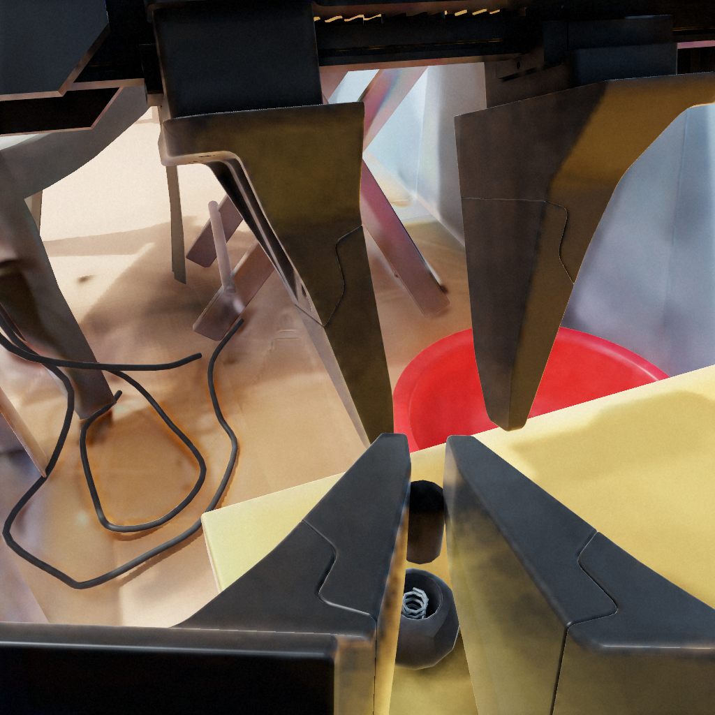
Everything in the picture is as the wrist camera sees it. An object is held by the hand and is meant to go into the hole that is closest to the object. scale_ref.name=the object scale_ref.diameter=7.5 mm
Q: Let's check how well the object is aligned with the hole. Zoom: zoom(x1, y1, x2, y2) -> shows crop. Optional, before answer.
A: zoom(300, 440, 510, 650)
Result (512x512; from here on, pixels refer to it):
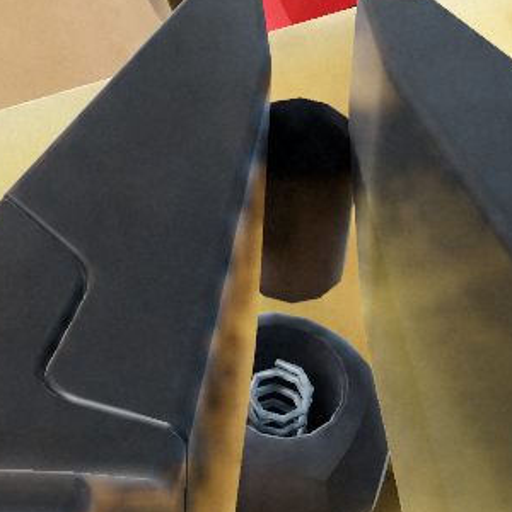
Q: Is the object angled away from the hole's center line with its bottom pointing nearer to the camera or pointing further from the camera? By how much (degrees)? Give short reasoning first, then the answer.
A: If it were straight, the object would be seen about 36° from end-on
It's seen about 40° from end-on
Its back end leans 40 - 36 = 4° further from the camera, so its bottom points nearer to the camera
Answer: 4 deg nearer
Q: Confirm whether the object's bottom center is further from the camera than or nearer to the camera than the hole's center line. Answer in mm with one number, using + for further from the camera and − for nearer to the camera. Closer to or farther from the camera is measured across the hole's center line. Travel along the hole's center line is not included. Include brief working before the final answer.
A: Bottom at (289, 261), hole at (282, 379)
Gap along the axis ≈ 13.7 mm
Pushed straight in, it lands at (278, 373)
Its miss has a component of 5.2 px further from the camera
Scale that way ≈ 11.83 px/mm
Offset = 5.2 / 11.83 = 0.4 mm
Answer: +0.4
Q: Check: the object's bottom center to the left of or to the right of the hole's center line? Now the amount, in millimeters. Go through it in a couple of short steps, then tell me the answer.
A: Bottom at (289, 261), hole at (282, 379)
Gap along the axis ≈ 13.7 mm
Pushed straight in, it lands at (278, 373)
Its miss has a component of 4.6 px to the left
Scale that way ≈ 13.49 px/mm
Offset = 4.6 / 13.49 = 0.3 mm
Answer: 0.3 mm left
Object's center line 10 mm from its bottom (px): (299, 162)
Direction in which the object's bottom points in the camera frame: [-0.01, 0.82, 0.57]
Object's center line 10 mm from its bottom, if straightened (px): (299, 169)
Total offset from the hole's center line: 0.6 mm
